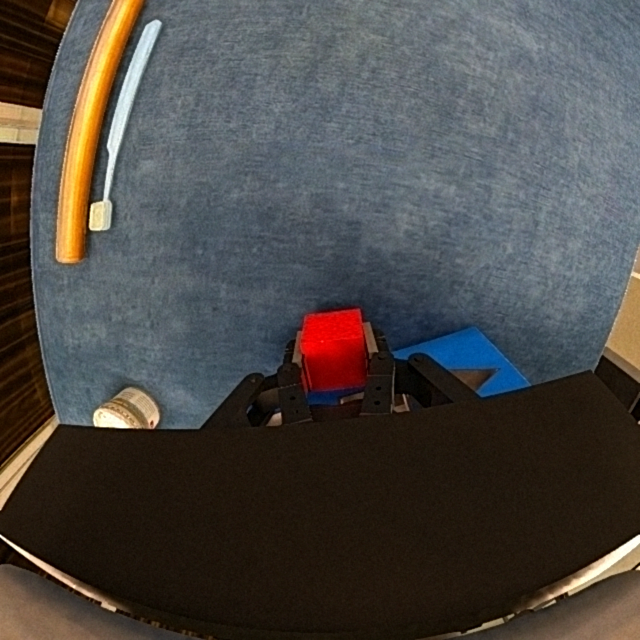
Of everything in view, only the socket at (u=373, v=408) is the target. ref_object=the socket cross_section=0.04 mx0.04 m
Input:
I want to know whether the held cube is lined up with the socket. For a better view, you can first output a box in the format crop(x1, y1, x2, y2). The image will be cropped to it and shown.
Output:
crop(240, 280, 470, 510)
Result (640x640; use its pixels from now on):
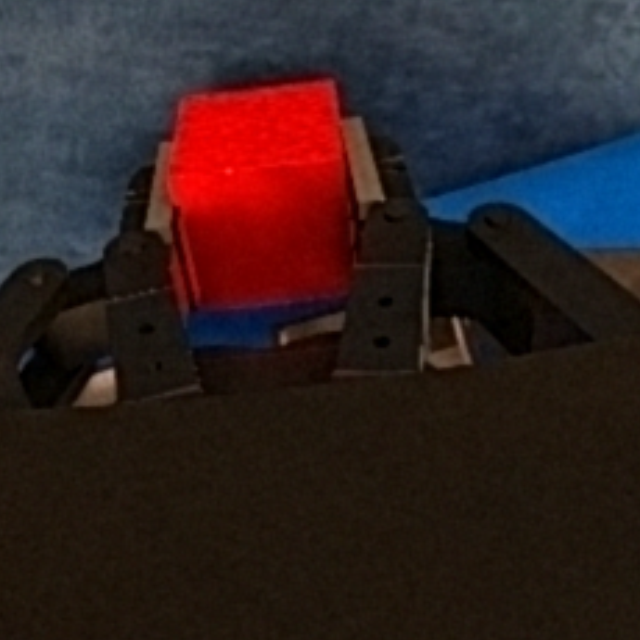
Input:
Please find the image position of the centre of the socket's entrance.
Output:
(371, 357)
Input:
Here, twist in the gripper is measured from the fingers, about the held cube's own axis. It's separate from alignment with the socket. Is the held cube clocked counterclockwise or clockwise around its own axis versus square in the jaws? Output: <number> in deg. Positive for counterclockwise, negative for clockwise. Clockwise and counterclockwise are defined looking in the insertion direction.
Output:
-1.7
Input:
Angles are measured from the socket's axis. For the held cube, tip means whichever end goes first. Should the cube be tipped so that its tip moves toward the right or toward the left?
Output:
Its tip should move toward the right.
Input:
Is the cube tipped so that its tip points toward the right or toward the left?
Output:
Its tip points toward the left.
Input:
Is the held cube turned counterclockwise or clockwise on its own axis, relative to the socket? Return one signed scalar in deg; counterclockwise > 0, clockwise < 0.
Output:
-1.6
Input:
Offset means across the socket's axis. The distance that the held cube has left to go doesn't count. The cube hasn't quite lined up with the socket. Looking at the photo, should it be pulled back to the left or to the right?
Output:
It should be pulled back to the right.
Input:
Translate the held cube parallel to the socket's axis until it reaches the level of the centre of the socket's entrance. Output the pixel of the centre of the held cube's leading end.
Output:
(297, 312)
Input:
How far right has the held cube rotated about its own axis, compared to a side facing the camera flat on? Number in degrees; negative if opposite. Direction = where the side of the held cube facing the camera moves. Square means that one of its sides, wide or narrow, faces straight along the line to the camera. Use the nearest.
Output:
-4.9
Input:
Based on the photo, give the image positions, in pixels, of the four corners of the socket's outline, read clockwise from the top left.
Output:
(280, 328), (445, 283), (479, 391), (282, 442)
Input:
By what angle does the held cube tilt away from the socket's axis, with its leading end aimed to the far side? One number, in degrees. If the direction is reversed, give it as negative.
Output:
+8.0
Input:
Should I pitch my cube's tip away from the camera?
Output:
No.
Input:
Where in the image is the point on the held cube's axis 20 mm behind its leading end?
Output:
(265, 183)
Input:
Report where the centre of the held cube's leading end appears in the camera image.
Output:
(276, 255)
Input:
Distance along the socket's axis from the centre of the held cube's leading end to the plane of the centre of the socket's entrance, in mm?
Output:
16.7 mm
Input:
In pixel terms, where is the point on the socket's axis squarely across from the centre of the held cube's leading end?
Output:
(351, 296)
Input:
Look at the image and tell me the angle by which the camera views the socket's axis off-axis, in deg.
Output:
52.7
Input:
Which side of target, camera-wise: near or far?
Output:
Far.
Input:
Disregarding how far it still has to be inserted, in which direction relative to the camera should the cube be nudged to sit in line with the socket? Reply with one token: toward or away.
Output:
toward
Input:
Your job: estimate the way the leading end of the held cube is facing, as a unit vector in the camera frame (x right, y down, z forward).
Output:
[0.16, 0.88, 0.45]
